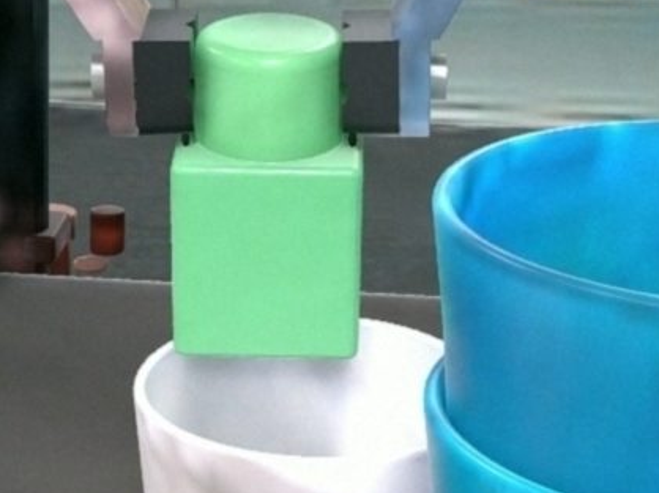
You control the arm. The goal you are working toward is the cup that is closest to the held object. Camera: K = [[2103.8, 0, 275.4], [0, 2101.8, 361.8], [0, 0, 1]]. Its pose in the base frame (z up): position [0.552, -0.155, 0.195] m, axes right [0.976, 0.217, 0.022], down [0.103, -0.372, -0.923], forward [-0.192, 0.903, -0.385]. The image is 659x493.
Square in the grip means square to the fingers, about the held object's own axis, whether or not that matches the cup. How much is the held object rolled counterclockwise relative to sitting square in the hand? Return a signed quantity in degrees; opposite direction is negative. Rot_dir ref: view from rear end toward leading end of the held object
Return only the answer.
0

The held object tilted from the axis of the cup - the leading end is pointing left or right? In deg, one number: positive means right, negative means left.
1

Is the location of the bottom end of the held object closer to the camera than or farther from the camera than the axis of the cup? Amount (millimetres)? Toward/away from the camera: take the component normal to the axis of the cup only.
9.8 mm farther

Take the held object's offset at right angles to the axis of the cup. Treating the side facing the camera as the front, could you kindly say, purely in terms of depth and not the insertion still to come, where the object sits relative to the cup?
Behind it

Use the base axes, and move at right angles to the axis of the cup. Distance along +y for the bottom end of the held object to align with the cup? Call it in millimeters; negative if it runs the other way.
-7.9

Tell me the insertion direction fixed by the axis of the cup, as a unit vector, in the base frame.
[0.00, 0.00, -1.00]

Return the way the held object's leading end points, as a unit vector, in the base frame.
[0.00, 0.08, -1.00]

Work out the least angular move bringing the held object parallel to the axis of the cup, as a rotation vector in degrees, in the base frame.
[-5, 0, 0]

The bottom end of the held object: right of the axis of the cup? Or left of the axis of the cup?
Left

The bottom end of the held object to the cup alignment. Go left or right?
Right

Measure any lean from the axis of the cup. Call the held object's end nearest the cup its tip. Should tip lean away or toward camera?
toward

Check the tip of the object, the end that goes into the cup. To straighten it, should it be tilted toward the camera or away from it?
Toward the camera

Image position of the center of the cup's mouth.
(315,385)

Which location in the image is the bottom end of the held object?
(269,320)

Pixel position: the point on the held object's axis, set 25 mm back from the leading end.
(269,189)

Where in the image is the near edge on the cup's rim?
(316,458)

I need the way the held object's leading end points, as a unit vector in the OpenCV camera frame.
[-0.01, 0.89, 0.46]

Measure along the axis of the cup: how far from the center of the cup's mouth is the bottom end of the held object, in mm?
8.2 mm

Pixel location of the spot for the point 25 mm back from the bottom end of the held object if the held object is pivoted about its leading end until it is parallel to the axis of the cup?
(272,185)

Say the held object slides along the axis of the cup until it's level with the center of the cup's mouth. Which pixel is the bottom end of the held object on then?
(268,362)
